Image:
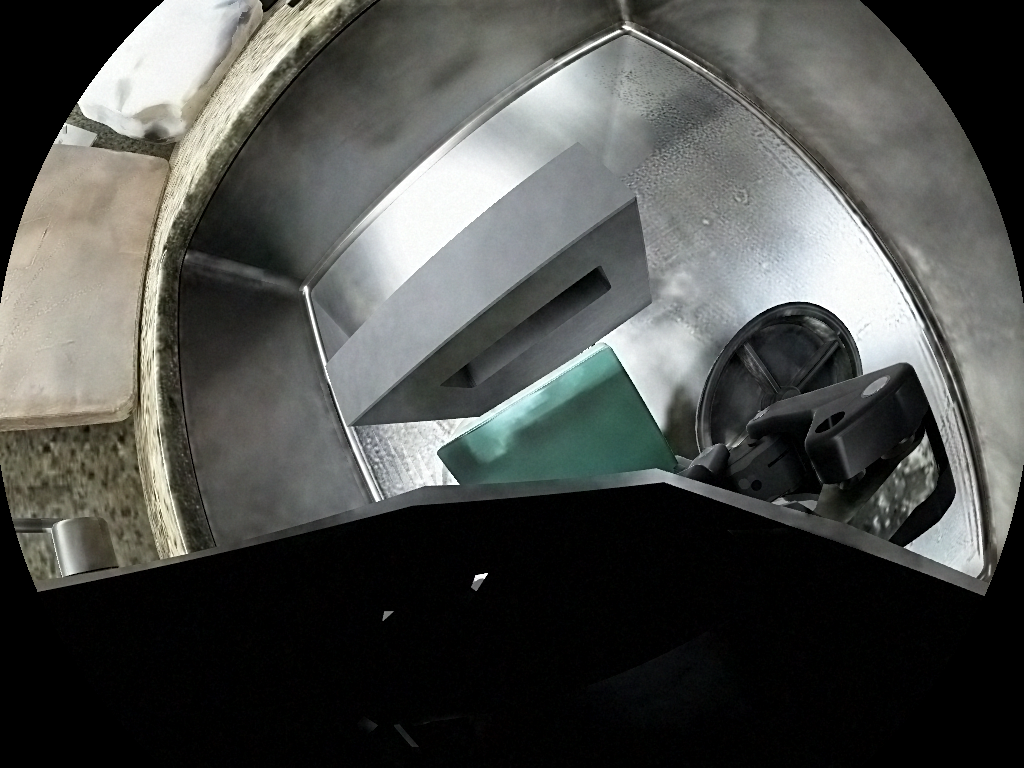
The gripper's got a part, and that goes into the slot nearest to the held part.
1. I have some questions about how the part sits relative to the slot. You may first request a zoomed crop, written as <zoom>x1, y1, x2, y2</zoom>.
<zoom>340, 190, 740, 590</zoom>
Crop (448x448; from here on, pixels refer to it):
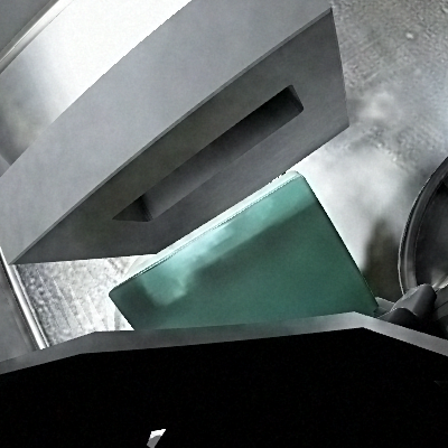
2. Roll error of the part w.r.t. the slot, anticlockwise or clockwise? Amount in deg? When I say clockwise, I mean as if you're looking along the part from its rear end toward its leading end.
Clockwise, 4°
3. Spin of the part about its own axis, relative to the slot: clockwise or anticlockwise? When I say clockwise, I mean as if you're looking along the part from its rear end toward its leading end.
Clockwise
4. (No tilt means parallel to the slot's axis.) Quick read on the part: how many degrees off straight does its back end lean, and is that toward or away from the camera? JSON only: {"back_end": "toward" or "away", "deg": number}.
{"back_end": "away", "deg": 20}
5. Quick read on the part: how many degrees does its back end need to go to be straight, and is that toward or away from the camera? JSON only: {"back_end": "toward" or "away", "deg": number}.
{"back_end": "toward", "deg": 20}
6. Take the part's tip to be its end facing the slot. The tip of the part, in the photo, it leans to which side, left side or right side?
left
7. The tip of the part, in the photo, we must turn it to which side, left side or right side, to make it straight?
right
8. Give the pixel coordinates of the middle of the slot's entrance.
[210, 162]
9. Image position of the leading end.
[201, 228]
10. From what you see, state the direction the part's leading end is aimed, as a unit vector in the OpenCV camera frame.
[-0.56, -0.82, -0.08]
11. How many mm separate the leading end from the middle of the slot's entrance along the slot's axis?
18 mm
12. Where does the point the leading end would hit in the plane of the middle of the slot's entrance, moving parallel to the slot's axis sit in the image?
[175, 183]
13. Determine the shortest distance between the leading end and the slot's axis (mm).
14 mm
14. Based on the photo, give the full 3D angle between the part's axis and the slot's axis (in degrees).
20°
